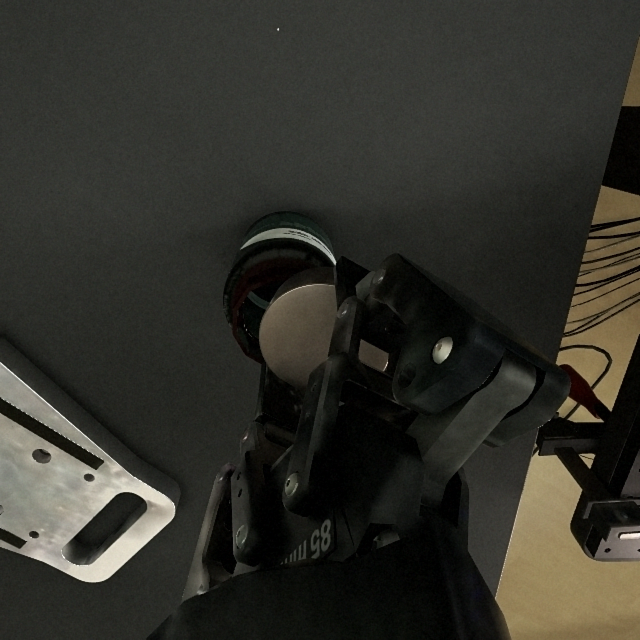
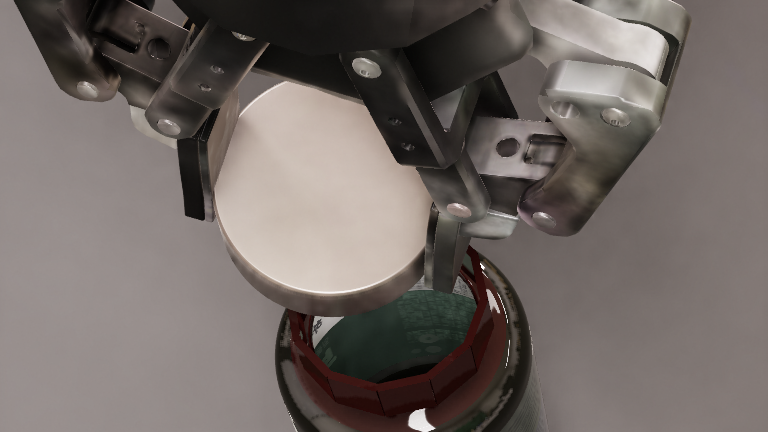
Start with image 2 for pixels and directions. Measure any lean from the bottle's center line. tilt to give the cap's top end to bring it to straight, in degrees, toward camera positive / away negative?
-11°
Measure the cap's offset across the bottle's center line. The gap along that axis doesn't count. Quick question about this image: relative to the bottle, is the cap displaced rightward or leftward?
It's displaced leftward.
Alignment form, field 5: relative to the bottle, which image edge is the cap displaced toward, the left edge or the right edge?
Left edge
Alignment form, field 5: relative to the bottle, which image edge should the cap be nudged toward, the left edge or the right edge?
Right edge
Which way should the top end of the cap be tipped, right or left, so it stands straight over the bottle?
It should be tipped left.
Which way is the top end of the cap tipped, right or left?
It's tipped right.
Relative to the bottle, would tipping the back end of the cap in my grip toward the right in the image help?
No
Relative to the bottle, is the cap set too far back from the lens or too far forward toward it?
Too far back from the lens, 20.8 mm.
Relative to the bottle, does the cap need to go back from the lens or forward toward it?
Forward toward the lens, 20.8 mm.
